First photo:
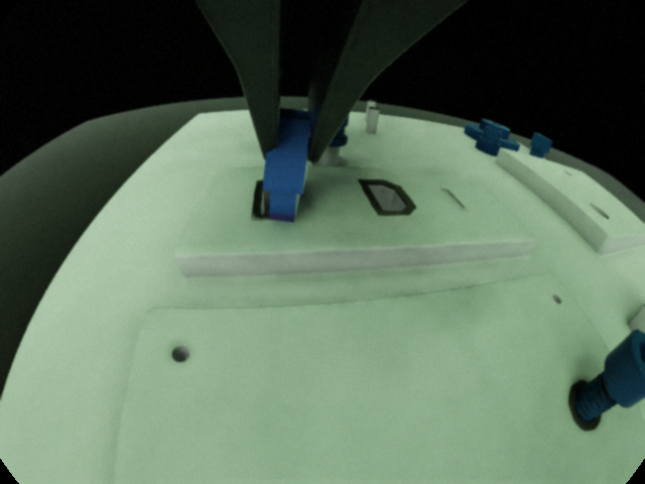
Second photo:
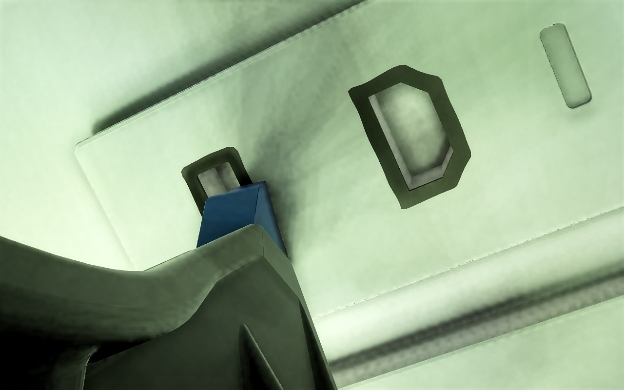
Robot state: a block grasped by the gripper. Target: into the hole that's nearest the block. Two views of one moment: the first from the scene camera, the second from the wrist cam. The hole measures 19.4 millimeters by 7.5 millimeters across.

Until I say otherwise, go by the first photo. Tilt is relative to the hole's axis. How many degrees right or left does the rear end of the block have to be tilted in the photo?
3° left.

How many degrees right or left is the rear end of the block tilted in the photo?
3° right.

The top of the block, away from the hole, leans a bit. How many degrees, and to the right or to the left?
3° to the right

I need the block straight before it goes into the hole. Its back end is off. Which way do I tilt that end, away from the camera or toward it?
Away from the camera.

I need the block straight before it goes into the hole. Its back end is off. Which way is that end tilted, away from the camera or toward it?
Toward the camera.

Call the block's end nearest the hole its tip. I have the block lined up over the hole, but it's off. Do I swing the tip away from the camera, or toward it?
Toward the camera.

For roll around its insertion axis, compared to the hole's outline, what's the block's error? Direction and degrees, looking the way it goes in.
Clockwise 11°

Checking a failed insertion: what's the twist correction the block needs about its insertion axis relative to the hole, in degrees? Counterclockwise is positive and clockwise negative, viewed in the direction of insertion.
11°

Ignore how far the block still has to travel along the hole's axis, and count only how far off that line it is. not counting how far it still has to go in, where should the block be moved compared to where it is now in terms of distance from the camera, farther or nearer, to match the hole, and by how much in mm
farther, 4.8 mm

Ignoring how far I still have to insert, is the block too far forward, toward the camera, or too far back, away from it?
It's too far forward.

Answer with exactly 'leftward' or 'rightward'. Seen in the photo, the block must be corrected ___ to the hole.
leftward
